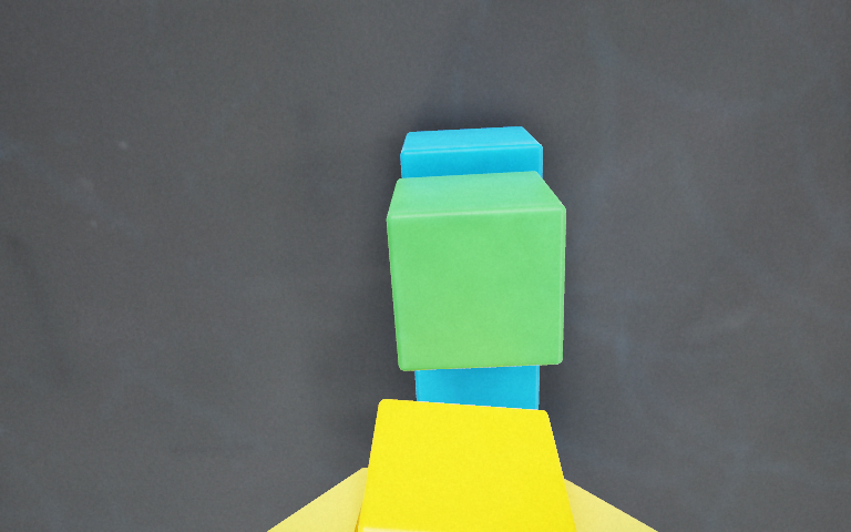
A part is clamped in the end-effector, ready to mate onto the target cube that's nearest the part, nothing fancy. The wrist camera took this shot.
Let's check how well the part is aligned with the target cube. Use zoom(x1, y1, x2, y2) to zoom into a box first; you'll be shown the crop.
zoom(280, 182, 630, 532)
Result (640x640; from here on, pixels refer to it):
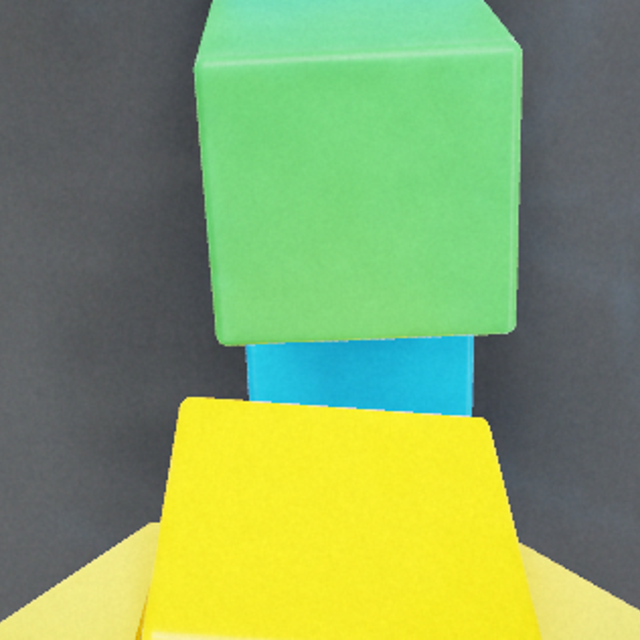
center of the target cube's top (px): (360, 354)
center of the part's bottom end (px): (322, 522)
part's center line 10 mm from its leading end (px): (324, 597)
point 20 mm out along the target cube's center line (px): (371, 446)
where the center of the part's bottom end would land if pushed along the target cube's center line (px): (313, 352)
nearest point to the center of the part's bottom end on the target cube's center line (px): (381, 525)
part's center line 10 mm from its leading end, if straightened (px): (326, 592)

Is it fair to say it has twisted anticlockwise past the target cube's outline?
No

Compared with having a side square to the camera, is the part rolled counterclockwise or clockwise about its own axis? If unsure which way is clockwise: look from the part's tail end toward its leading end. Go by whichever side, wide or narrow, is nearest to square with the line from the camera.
clockwise

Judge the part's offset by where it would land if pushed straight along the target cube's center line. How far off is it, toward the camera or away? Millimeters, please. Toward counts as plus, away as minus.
+0.9 mm

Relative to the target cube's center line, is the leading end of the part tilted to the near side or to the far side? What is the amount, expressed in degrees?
3 degrees to the near side

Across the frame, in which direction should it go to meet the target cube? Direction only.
right

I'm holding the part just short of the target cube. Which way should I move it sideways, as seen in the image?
Right.
